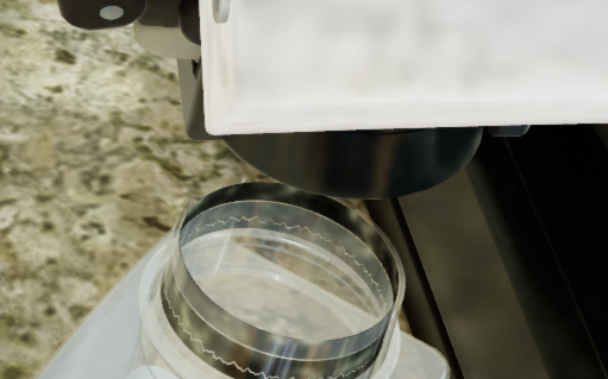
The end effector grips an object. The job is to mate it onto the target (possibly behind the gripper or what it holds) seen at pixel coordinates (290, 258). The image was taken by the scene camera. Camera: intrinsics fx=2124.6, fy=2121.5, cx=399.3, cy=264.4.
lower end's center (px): [343, 108]
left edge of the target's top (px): [176, 218]
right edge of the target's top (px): [404, 297]
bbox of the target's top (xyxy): [172, 177, 406, 346]
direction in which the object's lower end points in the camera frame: [-0.15, 0.73, 0.67]
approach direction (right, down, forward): [-0.28, 0.71, 0.64]
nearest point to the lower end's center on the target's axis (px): [335, 129]
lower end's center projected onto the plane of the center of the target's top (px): [299, 236]
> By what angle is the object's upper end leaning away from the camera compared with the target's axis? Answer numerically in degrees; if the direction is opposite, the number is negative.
-1.7
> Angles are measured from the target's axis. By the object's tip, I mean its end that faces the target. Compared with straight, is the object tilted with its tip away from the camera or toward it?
It's tilted with its tip away from the camera.
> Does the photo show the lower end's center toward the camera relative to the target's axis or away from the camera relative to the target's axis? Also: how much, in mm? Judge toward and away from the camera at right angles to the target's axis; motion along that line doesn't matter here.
away, 7.3 mm
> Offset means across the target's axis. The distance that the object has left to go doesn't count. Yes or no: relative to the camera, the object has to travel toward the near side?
Yes
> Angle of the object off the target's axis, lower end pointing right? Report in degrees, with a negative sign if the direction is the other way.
+7.7
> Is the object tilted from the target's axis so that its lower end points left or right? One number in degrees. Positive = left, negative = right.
-7.7
